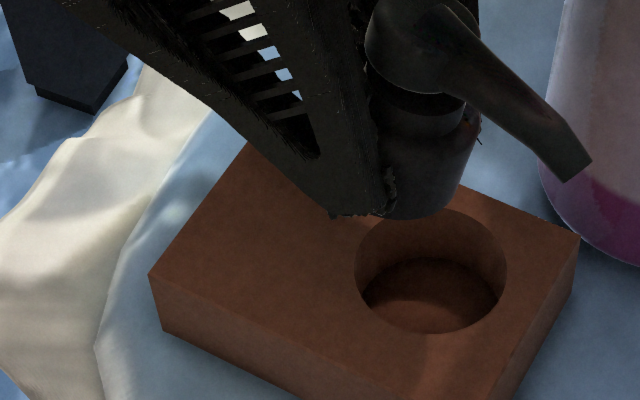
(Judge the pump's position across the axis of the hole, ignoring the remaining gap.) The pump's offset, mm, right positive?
-9.4 mm

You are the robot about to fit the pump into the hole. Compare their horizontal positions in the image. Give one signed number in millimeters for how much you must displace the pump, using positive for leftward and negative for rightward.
-9.4 mm

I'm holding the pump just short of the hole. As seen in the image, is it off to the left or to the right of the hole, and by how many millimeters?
To the left, 9.4 mm

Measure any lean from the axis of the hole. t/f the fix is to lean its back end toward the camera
true

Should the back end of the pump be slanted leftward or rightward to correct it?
It should be slanted leftward.

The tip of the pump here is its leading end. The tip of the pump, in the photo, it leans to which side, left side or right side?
left

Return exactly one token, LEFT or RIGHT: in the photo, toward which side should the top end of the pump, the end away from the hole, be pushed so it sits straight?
LEFT

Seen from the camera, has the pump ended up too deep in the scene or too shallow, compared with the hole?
Too deep
